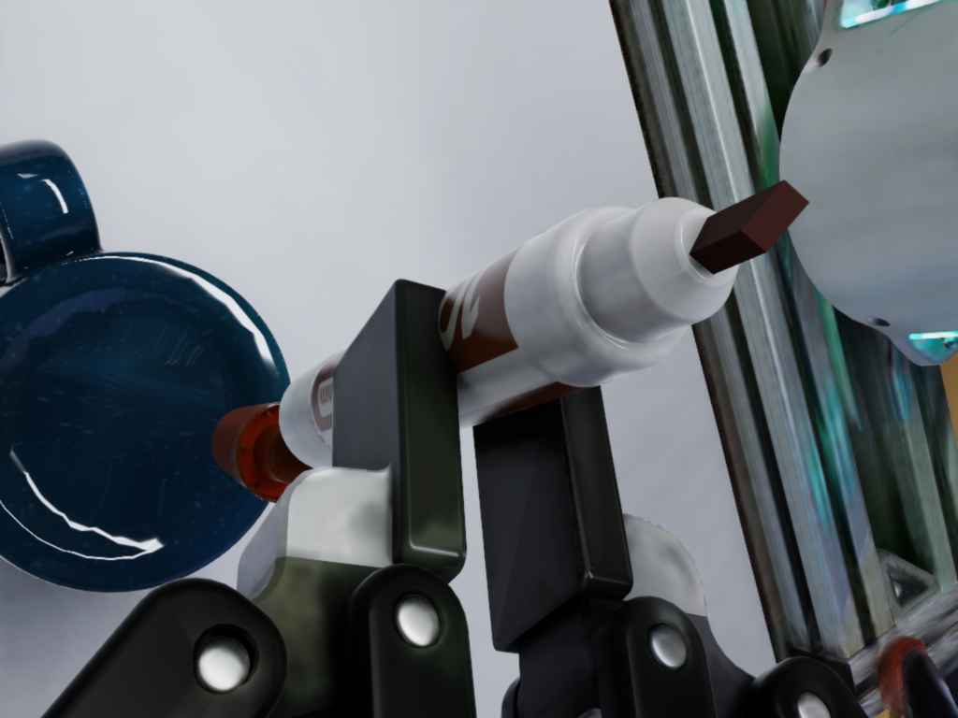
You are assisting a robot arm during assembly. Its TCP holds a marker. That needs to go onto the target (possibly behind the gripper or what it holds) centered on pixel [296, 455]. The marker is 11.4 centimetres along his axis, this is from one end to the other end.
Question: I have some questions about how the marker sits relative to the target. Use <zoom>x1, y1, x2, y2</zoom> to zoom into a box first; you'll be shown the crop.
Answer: <zoom>220, 310, 450, 540</zoom>
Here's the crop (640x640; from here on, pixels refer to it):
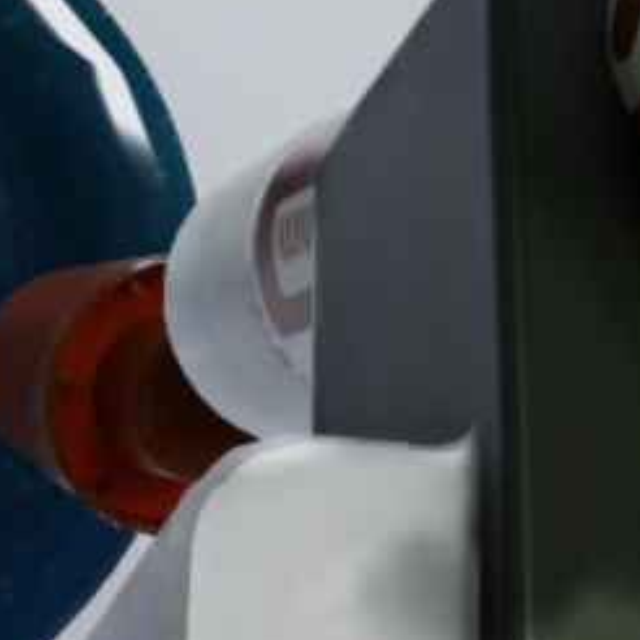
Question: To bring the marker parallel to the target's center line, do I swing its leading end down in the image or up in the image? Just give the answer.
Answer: up
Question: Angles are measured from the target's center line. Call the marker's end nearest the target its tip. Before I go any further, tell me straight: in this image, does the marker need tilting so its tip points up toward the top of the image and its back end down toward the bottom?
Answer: Yes
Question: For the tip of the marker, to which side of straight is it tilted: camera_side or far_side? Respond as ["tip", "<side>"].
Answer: ["tip", "far_side"]
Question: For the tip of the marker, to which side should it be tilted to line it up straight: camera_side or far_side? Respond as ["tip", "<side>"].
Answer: ["tip", "camera_side"]
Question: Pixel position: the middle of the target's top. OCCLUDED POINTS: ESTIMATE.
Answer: [214, 404]
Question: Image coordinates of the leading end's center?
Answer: [303, 302]
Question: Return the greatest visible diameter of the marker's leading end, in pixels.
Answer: 292 px
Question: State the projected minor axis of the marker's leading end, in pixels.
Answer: 274 px
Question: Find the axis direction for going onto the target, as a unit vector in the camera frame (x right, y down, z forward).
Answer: [-0.51, -0.02, 0.86]
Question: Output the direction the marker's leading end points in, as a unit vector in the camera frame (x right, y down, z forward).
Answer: [-0.45, 0.20, 0.87]
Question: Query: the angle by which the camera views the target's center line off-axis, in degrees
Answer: 22 deg
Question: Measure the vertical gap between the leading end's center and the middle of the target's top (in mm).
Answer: 10.8 mm
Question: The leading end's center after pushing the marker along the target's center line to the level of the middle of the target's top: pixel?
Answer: [237, 291]
